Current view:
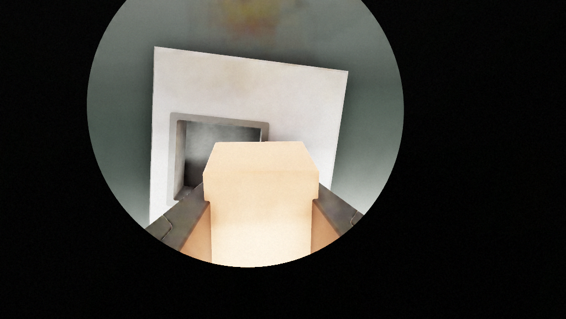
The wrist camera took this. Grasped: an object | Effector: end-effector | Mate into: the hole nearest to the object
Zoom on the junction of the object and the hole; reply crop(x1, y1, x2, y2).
crop(140, 50, 400, 310)
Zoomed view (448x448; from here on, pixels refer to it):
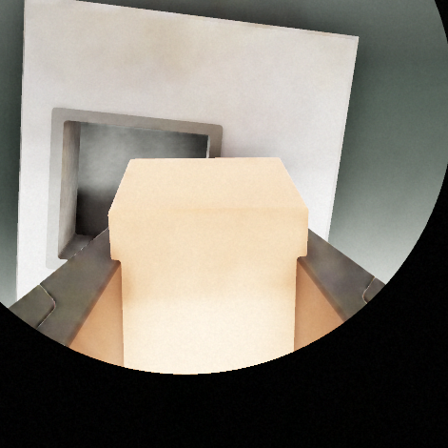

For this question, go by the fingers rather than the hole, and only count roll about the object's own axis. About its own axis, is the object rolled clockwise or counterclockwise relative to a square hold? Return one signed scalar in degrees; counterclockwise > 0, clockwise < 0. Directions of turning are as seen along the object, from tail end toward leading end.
1

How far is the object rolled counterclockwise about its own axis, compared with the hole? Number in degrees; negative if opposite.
6

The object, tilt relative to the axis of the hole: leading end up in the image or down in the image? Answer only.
Up

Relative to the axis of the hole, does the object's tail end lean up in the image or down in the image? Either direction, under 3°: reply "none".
Down

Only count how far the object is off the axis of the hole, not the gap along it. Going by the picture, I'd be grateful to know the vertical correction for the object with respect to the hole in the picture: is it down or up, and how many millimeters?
Up, 5.5 mm

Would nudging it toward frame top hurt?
No

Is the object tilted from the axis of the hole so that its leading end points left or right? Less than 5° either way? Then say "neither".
neither
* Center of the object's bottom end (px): x=206, y=227
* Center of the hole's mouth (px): x=133, y=198
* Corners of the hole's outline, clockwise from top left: x=63, y=119, x=211, y=135, x=197, y=270, x=57, y=259
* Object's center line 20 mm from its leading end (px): x=209, y=263
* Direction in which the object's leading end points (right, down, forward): [-0.09, -0.31, 0.95]
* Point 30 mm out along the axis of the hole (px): x=116, y=233
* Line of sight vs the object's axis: 22°
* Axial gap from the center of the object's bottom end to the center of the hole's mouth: 8.4 mm
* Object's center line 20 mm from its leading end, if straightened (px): x=208, y=254
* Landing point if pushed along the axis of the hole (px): x=206, y=217
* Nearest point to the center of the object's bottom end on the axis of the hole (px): x=129, y=206
